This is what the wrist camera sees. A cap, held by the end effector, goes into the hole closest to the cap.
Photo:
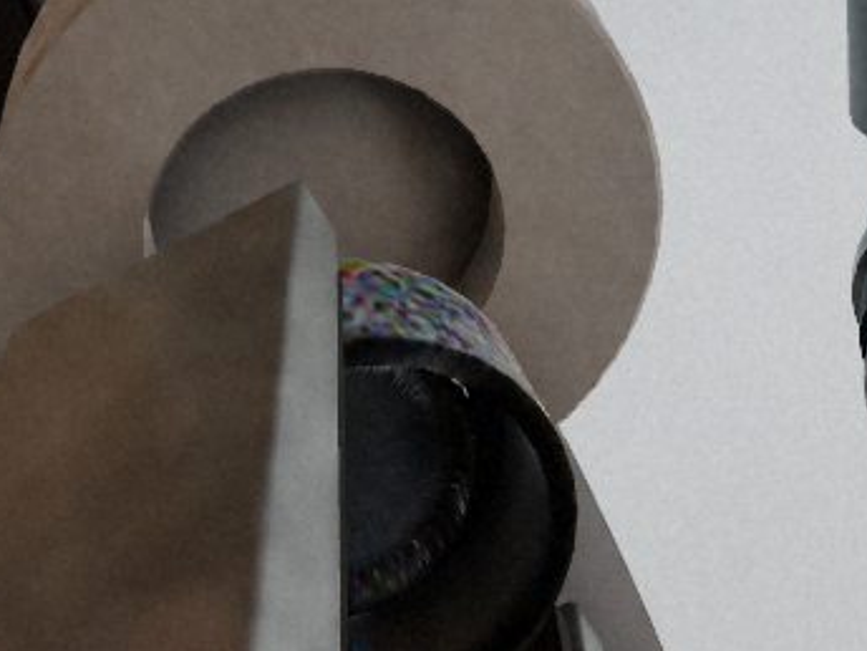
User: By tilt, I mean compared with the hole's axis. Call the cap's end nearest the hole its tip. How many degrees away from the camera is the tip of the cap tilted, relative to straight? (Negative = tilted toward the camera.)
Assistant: 3°
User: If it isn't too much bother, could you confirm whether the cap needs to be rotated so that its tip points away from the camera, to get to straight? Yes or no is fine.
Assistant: No
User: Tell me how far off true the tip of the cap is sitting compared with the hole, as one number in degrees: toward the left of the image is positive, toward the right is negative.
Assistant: 7°
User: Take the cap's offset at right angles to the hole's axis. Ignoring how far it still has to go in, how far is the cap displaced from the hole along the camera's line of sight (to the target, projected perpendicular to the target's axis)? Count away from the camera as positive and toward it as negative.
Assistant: +1.5 mm
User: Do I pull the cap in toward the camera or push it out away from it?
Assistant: Pull it in toward the camera, 1.5 mm.
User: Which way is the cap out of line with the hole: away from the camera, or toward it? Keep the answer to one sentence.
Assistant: It is out of line away from the camera.
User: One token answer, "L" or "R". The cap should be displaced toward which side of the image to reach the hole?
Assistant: R
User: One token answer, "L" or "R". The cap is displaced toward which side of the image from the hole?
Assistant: L
